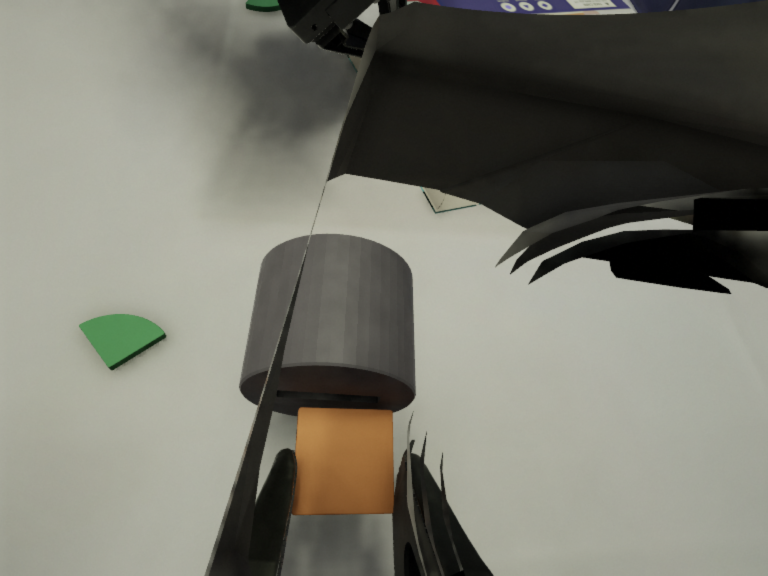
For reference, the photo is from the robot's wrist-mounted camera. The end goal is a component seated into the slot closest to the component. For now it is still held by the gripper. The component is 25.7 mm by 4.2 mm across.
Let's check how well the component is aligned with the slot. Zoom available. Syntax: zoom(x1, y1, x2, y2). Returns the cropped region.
zoom(230, 316, 490, 576)
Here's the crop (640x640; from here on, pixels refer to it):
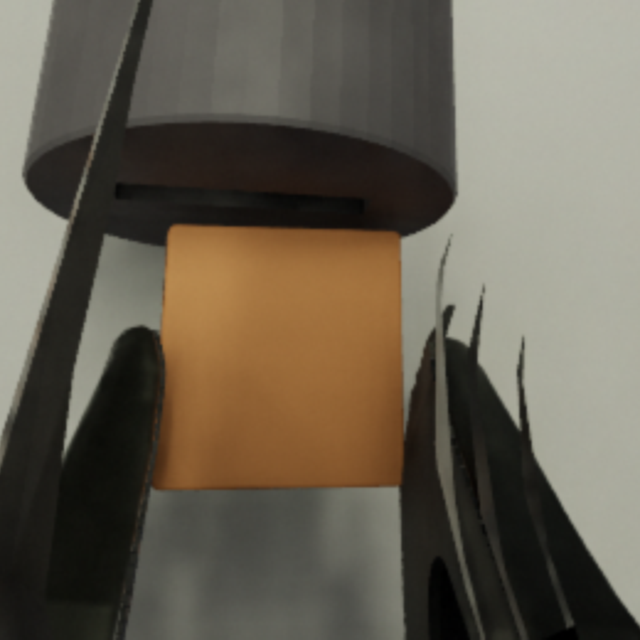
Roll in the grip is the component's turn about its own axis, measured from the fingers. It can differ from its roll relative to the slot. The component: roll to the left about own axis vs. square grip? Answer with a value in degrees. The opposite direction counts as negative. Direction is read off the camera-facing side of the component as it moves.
-2
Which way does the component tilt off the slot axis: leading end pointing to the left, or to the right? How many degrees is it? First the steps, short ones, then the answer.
Leading end at [284, 230]
20 mm back along its center line: [279, 427]
If it were straight, that would be at [274, 425]
The difference has a component of 5.7 px to the right
At about 9.73 px/mm, that's 5.7 / 9.73 = 0.6 mm
Its tail end leans asin(0.6 / 20) = 2° that way, so its leading end points to the left
Answer: 2 degrees left
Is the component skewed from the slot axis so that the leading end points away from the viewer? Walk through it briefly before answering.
Leading end at [284, 230]
20 mm back along its center line: [279, 427]
If it were straight, that would be at [274, 425]
The difference has a component of 2.8 px away from the viewer
At about 1.32 px/mm, that's 2.8 / 1.32 = 2.1 mm
Its tail end leans asin(2.1 / 20) = 6° that way, so its leading end points toward the viewer
Answer: No
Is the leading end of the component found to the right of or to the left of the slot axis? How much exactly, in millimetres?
4.8 mm right
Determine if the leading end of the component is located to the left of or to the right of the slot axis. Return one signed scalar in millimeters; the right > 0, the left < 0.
4.8
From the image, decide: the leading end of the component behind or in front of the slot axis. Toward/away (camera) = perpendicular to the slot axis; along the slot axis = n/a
Behind
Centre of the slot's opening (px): [243, 199]
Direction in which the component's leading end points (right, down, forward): [-0.01, -0.91, 0.42]
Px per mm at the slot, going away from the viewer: 2.8
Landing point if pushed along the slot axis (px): [285, 214]
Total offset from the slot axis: 7.0 mm
